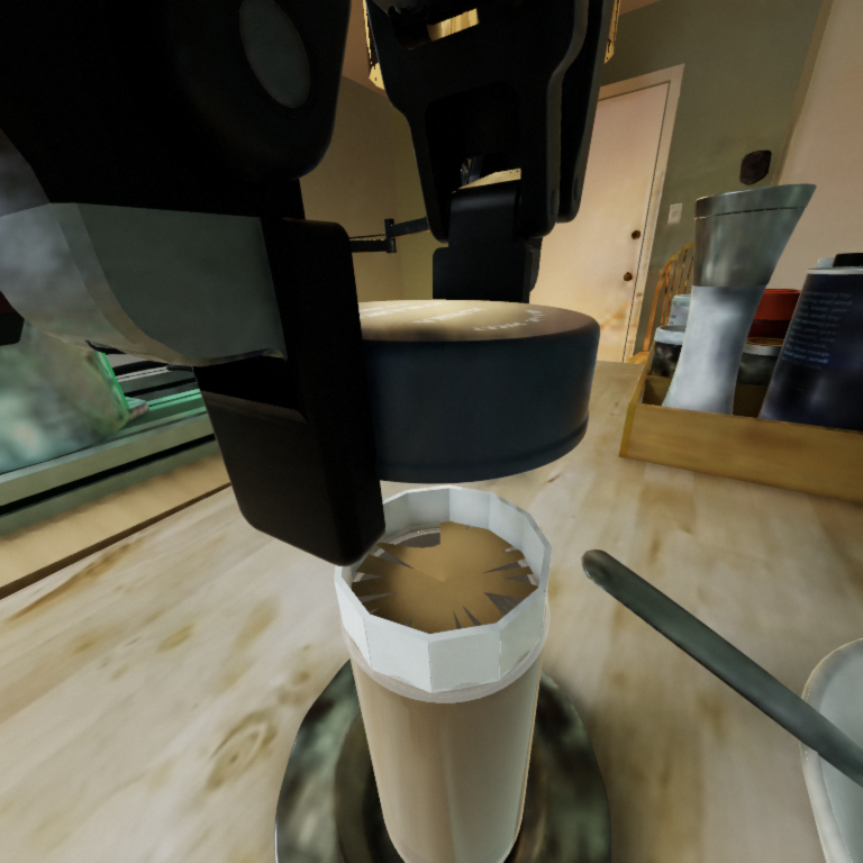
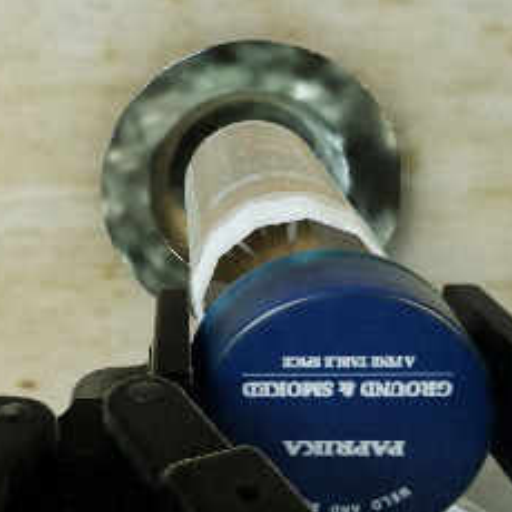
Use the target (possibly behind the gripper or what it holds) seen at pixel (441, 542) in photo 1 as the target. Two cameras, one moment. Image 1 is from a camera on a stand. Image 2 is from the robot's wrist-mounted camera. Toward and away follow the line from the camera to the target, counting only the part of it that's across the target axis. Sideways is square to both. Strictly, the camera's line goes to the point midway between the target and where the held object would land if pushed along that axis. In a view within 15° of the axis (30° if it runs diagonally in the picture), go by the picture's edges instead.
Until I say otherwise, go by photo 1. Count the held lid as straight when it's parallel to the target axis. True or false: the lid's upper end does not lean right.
false
